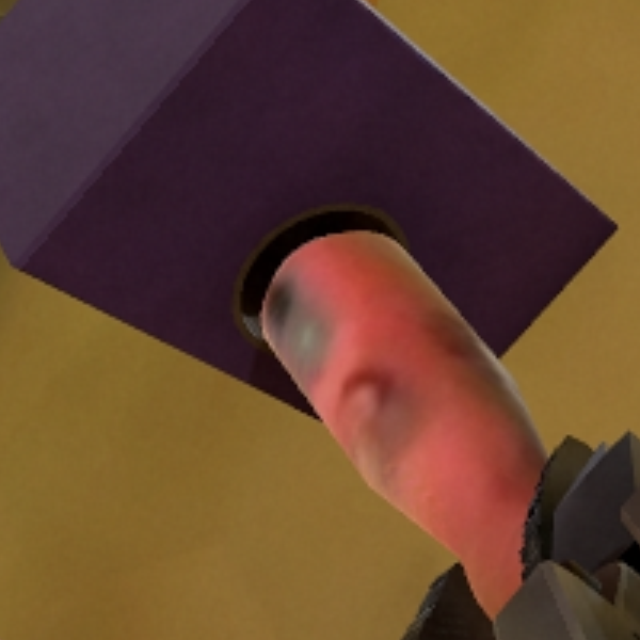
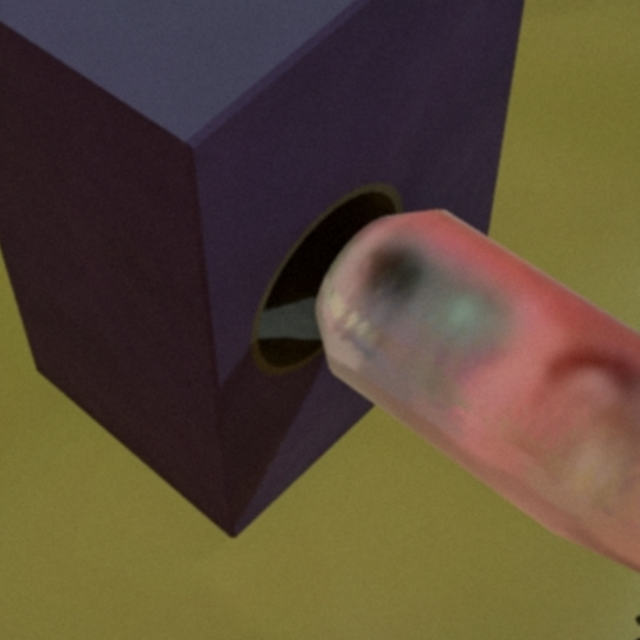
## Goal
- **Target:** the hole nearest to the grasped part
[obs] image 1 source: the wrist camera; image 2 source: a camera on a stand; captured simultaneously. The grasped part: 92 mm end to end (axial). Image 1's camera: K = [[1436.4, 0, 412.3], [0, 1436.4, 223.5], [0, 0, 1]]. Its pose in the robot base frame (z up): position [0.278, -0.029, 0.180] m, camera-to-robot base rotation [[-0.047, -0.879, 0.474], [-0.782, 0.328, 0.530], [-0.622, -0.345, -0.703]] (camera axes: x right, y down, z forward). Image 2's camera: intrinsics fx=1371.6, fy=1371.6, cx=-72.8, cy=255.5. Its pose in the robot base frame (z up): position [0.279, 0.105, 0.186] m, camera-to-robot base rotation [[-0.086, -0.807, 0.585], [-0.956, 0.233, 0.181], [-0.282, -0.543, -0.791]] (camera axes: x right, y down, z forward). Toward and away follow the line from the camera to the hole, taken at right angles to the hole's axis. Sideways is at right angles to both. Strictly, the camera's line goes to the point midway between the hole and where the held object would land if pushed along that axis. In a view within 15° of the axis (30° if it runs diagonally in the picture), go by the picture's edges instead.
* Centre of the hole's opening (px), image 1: (324, 281)
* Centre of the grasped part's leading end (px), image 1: (324, 279)
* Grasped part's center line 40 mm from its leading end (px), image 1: (472, 475)
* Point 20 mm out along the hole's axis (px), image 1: (393, 367)
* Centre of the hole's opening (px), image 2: (329, 280)
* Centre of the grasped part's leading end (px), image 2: (358, 271)
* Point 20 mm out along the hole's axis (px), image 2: (474, 379)
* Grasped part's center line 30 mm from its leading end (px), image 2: (591, 433)
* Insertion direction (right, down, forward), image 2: [-0.62, -0.53, 0.58]
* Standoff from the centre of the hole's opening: 3.2 mm
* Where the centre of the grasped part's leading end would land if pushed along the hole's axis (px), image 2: (336, 256)
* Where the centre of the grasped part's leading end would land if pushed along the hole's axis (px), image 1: (313, 266)

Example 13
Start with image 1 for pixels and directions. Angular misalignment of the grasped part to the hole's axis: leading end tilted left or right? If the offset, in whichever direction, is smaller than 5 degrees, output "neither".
neither

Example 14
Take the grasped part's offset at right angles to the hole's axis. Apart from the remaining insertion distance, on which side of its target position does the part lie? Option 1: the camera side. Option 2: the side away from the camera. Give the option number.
1

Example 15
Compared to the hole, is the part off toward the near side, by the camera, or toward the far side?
Toward the near side, 3.7 mm.
